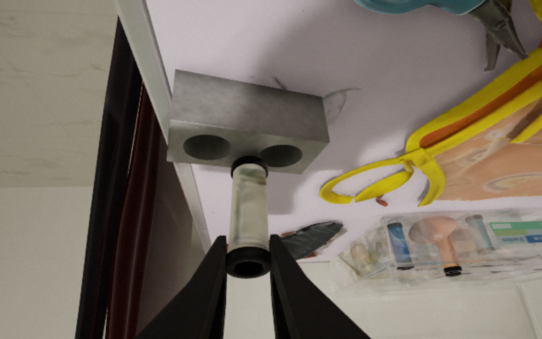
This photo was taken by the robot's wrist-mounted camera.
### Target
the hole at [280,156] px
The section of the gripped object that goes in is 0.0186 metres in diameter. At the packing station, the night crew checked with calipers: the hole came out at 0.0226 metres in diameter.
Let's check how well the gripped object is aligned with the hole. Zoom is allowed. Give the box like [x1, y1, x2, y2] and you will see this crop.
[190, 129, 400, 339]
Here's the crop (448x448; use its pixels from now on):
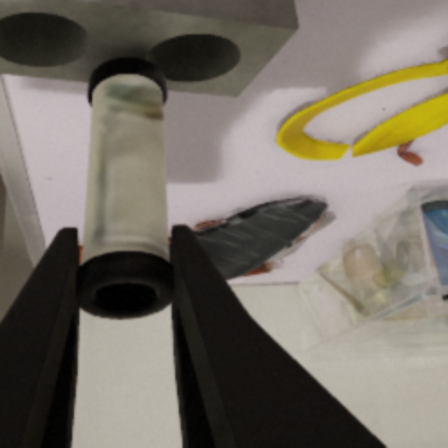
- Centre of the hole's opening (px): [193, 59]
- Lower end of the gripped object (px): [127, 83]
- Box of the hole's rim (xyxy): [145, 33, 240, 82]
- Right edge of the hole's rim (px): [240, 56]
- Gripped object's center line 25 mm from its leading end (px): [129, 169]
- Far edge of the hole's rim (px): [192, 82]
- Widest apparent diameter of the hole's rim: 95 px
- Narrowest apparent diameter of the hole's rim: 48 px
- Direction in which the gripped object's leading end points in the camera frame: [-0.07, -0.73, 0.68]
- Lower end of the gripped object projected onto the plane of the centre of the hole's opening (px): [127, 69]
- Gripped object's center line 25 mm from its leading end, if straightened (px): [131, 184]
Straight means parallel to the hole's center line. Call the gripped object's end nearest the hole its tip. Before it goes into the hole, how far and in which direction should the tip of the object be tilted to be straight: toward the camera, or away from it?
15° toward the camera
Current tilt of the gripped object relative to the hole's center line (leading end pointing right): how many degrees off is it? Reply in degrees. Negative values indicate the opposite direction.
-1
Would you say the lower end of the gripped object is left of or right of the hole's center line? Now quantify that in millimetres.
15.8 mm left
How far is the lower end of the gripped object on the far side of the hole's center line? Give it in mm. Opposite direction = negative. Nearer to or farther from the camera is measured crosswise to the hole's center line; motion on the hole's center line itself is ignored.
2.8
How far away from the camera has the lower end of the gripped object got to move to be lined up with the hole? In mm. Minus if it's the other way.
-2.8
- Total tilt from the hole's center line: 15°
